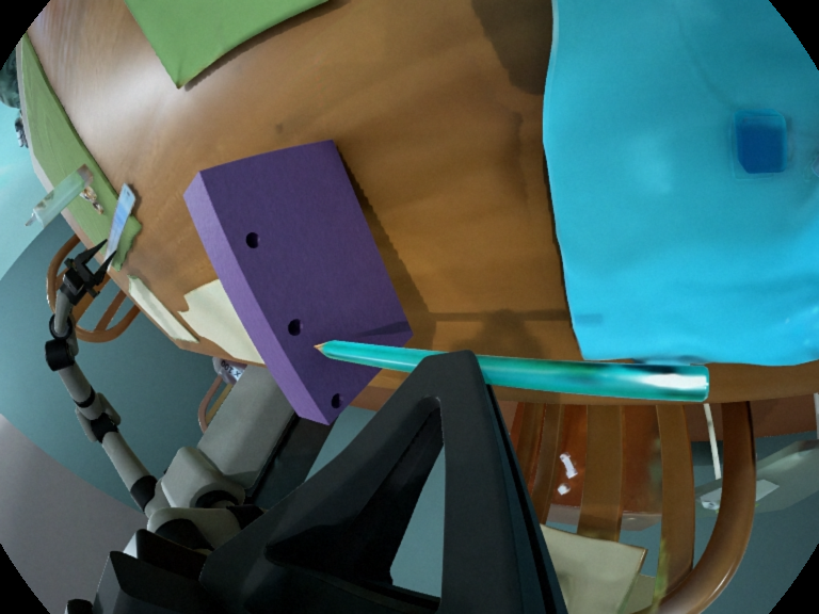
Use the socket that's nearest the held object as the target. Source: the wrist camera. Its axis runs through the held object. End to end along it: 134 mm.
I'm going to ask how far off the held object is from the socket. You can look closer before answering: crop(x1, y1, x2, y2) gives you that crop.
crop(260, 280, 370, 390)
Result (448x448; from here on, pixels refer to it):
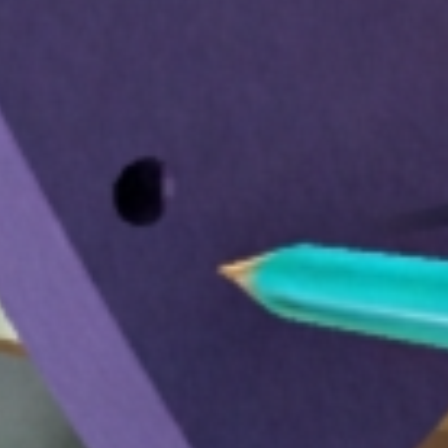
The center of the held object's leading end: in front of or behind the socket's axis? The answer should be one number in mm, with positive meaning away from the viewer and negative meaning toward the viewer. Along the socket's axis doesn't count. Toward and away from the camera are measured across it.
3.5
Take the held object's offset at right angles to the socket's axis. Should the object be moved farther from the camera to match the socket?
No
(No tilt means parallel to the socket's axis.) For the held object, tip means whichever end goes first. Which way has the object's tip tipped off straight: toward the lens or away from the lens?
Away from the lens, by 5°.
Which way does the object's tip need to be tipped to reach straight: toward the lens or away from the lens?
Toward the lens, by 5°.
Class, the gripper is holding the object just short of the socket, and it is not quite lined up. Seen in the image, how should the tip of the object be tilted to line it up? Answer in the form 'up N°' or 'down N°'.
down 4°
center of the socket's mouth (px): (144, 191)
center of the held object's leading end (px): (221, 269)
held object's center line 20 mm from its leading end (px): (331, 286)
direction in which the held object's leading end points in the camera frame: [-0.74, 0.01, 0.68]
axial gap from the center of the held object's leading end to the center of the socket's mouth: 9.1 mm
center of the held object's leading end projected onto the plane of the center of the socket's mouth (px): (174, 268)
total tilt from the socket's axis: 6 degrees
